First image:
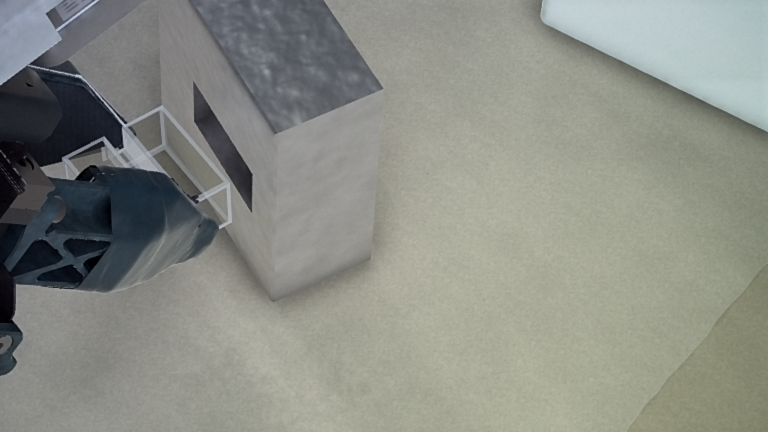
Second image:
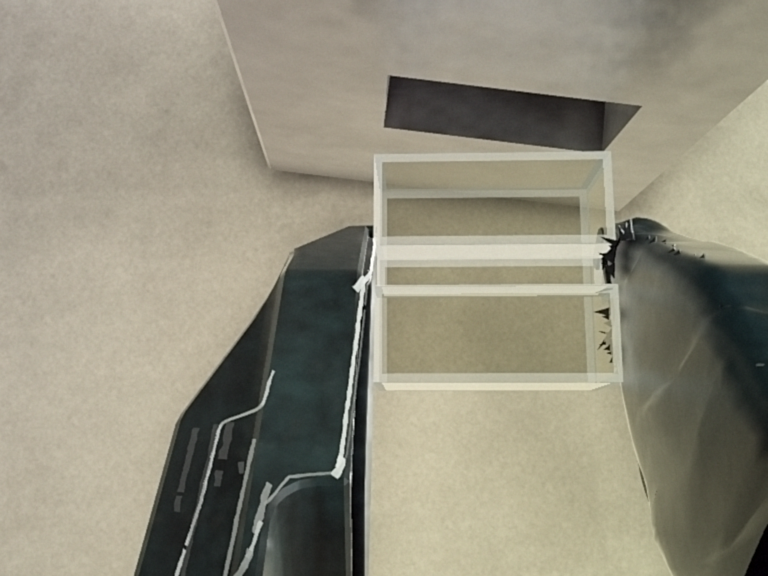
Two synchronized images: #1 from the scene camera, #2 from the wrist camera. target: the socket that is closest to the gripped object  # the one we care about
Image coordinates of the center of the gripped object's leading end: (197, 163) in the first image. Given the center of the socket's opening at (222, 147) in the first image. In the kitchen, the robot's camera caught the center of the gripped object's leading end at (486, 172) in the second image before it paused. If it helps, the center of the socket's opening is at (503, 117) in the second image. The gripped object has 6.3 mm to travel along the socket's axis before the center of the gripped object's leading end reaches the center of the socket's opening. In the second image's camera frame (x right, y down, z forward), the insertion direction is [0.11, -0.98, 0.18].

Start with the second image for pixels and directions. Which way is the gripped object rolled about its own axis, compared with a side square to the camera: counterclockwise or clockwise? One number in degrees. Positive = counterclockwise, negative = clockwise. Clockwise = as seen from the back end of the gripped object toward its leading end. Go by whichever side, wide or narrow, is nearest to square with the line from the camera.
-5

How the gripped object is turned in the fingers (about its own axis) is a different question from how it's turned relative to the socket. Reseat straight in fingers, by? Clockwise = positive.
+3°

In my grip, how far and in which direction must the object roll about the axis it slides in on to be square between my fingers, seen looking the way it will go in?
3° clockwise

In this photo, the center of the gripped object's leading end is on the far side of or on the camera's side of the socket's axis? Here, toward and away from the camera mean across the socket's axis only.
far side

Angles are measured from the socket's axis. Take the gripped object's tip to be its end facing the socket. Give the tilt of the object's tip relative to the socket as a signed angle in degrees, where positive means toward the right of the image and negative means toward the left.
-6°

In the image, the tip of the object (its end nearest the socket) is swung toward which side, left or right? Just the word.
left

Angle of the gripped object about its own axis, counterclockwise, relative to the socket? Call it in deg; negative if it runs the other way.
+4
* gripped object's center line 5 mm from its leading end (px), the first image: (179, 172)
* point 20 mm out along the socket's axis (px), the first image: (146, 178)
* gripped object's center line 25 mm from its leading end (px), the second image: (491, 363)
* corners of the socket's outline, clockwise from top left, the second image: (387, 74), (642, 105), (601, 153), (383, 127)
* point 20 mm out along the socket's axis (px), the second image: (488, 269)
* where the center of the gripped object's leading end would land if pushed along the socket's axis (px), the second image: (491, 127)
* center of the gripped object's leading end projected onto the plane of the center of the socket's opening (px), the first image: (220, 153)
